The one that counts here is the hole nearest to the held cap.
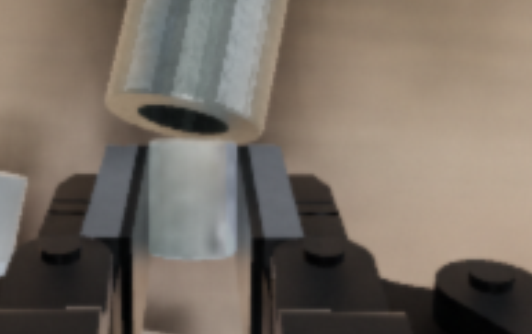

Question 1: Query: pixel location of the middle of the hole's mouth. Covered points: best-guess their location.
(182, 120)

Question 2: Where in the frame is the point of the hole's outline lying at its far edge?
(180, 131)

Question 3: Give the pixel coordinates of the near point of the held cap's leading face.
(195, 141)

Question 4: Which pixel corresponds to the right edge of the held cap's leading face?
(237, 140)

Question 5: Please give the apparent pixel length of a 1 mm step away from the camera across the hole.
1.5

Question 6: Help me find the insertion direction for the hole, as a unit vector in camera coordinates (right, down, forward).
[0.20, -0.95, 0.25]

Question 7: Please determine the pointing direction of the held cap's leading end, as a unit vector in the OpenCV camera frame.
[0.01, -1.00, 0.00]

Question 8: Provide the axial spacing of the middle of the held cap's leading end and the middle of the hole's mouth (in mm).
3 mm

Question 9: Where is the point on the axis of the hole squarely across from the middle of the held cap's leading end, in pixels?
(178, 139)

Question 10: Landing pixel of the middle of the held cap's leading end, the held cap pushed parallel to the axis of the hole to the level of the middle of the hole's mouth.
(196, 120)

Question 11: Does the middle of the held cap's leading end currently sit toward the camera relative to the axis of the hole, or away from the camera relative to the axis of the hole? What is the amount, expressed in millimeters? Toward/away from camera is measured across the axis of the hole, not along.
toward, 2 mm

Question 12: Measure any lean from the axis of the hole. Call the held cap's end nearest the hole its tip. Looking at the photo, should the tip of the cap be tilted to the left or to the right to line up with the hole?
To the right.

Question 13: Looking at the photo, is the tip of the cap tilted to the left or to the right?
To the left.

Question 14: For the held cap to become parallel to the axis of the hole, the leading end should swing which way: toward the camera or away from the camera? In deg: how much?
away, 15°

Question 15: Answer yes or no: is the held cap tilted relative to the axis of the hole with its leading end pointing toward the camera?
yes
